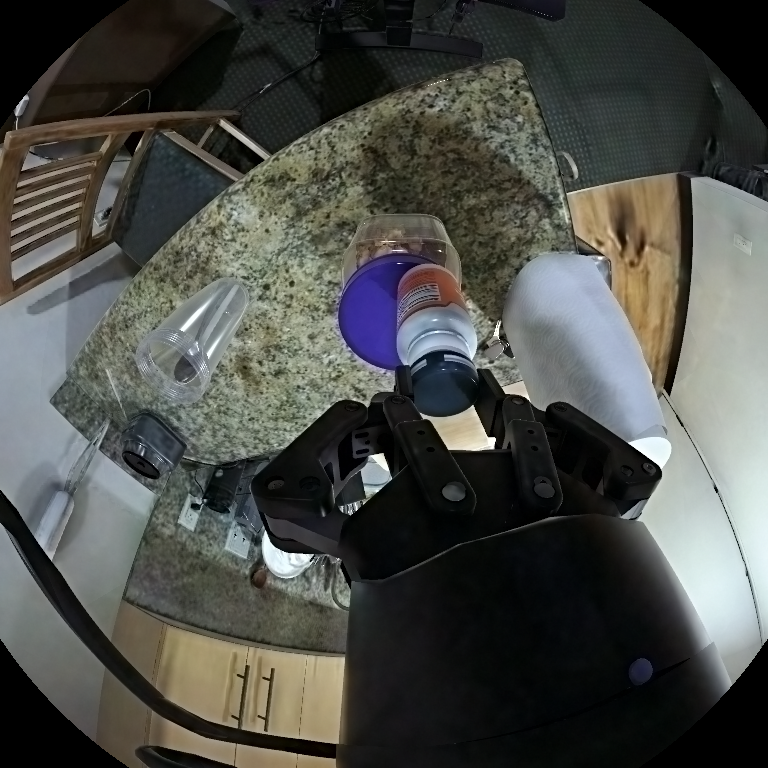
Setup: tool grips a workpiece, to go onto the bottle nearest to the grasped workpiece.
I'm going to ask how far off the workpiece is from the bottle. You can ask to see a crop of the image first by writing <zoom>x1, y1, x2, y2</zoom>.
<zoom>380, 300, 490, 410</zoom>
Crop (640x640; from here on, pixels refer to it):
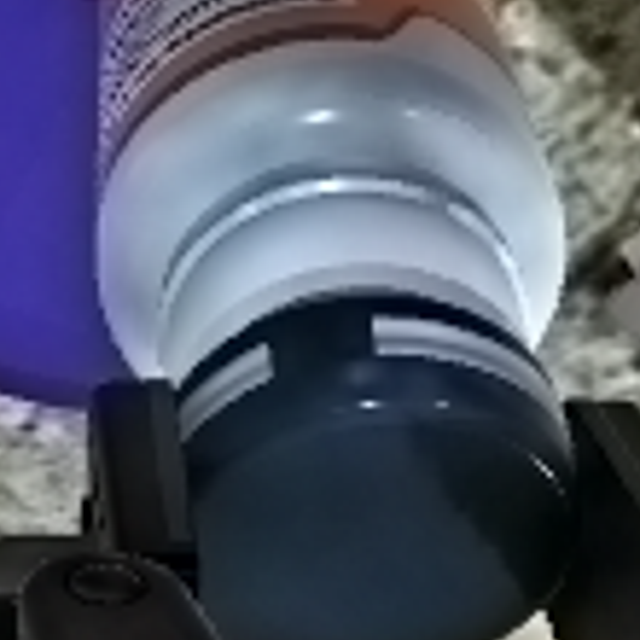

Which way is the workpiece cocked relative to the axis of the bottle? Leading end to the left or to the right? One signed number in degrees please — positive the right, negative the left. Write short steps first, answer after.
Leading end at x=359, y=447
10 mm back along its center line: x=370, y=526
If it were straight, that would be at x=368, y=520
The difference has a component of 1.1 px to the right
At about 11.01 px/mm, that's 1.1 / 11.01 = 0.1 mm
Its rear end leans asin(0.1 / 10) = 1° that way, so its leading end points to the left
Answer: -1

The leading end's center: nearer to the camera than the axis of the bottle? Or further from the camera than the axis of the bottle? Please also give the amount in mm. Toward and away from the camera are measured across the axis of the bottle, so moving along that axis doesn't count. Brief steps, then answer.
Leading end at x=359, y=447, bottle at x=355, y=416
Gap along the axis ≈ 4.4 mm
Pushed straight on, it lands at x=354, y=416
Its miss has a component of 0.1 px nearer to the camera
Scale that way ≈ 7.9 px/mm
Offset = 0.1 / 7.9 = 0.0 mm
Answer: 0.0 mm

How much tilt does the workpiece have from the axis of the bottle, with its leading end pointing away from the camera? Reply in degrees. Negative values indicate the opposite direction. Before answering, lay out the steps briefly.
If it were straight, the workpiece would be seen about 42° from end-on
It's seen about 46° from end-on
Its rear end leans 46 - 42 = 4° further from the camera, so its leading end points nearer to the camera
Answer: -4
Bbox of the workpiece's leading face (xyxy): [154, 291, 559, 580]
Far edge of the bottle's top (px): x=373, y=550
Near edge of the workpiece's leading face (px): x=337, y=294
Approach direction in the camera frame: [0.05, -0.68, 0.74]
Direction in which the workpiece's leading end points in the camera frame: [0.02, -0.73, 0.68]
